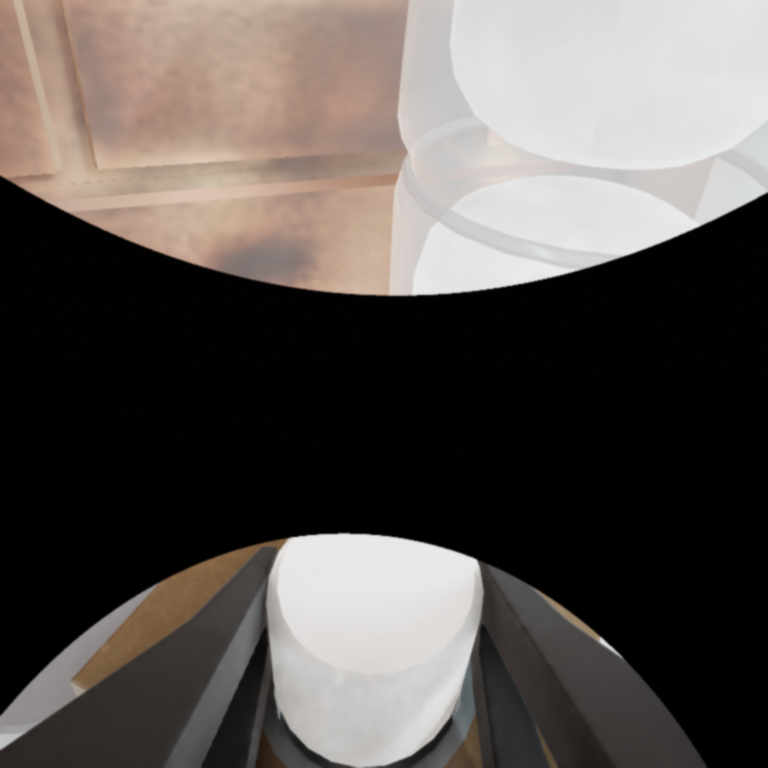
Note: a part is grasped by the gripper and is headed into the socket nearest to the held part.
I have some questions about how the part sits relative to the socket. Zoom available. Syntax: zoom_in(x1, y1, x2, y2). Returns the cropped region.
zoom_in(210, 448, 530, 768)
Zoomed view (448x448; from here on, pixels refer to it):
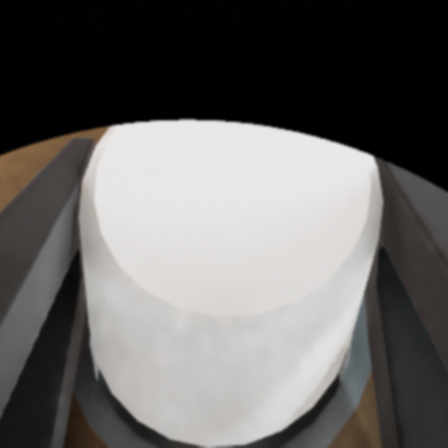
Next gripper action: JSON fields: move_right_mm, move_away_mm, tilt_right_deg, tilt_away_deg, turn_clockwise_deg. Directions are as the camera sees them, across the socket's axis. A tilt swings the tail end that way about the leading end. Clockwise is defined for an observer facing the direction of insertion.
{"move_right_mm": 0.1, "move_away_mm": 0.3, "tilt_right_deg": -1, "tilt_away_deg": 4, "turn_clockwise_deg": 0}
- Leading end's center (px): (223, 299)
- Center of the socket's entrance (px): (223, 316)
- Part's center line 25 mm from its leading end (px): (231, 198)
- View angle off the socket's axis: 30 degrees
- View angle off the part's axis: 26 degrees
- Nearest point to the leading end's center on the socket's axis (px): (224, 297)
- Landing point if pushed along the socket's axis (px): (222, 318)
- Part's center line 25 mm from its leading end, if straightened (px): (230, 185)
